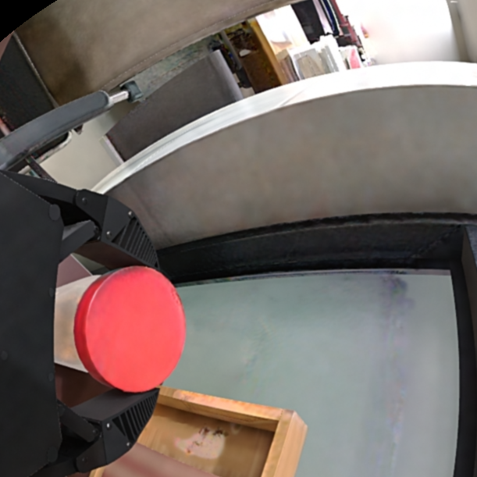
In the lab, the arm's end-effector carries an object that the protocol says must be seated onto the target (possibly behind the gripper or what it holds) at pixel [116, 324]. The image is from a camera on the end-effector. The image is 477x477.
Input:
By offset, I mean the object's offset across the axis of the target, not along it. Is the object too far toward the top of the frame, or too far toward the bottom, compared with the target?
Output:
Too far toward the bottom

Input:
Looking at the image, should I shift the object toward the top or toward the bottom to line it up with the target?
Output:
Shift it toward the top of the image.

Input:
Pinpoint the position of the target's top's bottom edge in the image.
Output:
(117, 372)

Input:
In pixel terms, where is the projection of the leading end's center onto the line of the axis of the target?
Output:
(132, 323)

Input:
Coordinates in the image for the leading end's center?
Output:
(127, 329)

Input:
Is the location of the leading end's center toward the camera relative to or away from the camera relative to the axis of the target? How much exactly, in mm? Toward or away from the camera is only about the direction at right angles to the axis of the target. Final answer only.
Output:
4 mm toward

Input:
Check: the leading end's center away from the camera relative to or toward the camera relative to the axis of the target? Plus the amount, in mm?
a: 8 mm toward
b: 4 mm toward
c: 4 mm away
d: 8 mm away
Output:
b

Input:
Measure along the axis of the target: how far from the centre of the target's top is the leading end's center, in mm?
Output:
20 mm

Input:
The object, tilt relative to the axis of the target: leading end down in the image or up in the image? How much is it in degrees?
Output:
0°

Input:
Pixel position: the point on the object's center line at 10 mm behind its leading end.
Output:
(136, 329)

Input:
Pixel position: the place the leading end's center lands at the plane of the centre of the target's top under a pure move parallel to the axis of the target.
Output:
(111, 328)

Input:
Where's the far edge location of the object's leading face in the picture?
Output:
(171, 328)

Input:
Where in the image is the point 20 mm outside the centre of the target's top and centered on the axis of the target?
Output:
(132, 323)
